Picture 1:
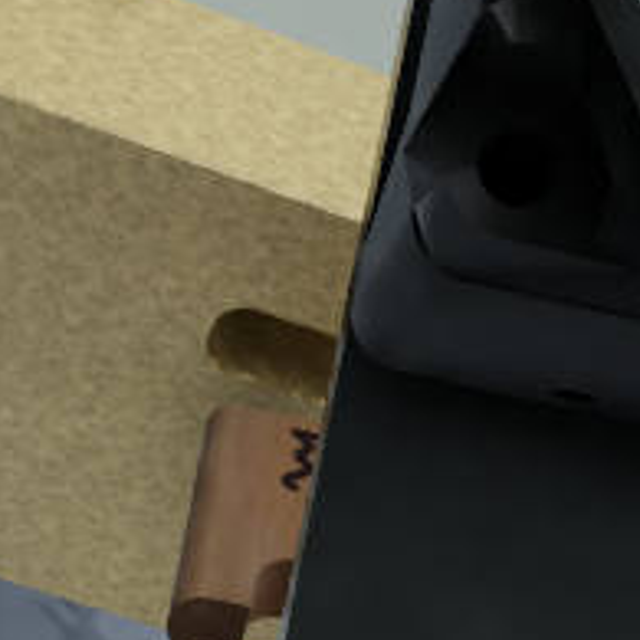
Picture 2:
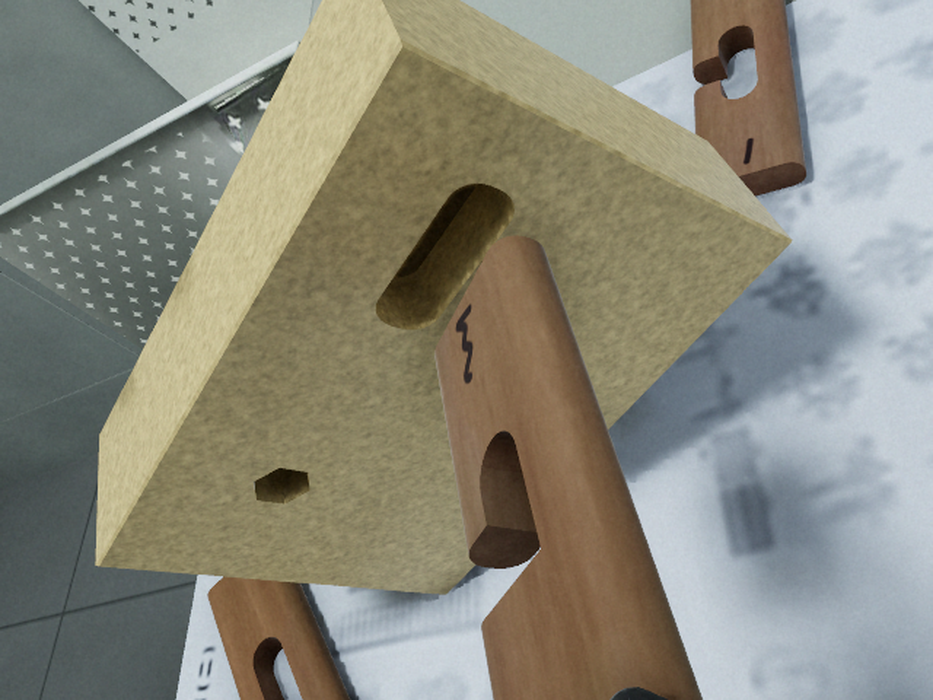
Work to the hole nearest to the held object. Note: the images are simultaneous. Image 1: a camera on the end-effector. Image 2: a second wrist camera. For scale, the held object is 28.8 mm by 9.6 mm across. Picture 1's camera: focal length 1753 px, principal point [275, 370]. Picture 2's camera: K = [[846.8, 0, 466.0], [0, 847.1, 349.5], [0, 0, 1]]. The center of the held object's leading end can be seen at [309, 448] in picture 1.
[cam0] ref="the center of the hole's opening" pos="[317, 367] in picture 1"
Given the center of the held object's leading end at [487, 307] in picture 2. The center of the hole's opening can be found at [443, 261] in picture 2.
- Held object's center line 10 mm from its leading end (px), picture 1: [304, 493]
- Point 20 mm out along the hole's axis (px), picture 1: [305, 468]
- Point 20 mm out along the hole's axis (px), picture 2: [475, 344]
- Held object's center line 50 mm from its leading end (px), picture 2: [556, 579]
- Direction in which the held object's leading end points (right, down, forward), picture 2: [-0.14, -0.68, 0.72]
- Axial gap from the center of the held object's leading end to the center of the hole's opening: 11.4 mm
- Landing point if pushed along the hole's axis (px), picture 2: [468, 262]
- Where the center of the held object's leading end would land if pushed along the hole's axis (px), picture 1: [315, 392]
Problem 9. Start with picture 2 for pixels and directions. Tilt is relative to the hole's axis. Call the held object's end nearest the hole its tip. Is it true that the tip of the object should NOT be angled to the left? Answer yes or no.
no
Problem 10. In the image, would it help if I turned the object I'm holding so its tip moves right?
No
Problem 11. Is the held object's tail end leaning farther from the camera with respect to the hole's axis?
No
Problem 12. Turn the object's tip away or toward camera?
toward
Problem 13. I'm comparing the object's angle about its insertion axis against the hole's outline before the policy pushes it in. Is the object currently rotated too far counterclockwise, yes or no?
Yes.
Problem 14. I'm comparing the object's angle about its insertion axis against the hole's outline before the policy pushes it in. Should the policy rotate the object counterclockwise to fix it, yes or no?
No.
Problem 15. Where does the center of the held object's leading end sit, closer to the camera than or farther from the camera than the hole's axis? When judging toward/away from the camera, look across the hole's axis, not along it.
Farther
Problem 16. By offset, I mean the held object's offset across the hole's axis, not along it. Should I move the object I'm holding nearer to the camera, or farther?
I should move it nearer.
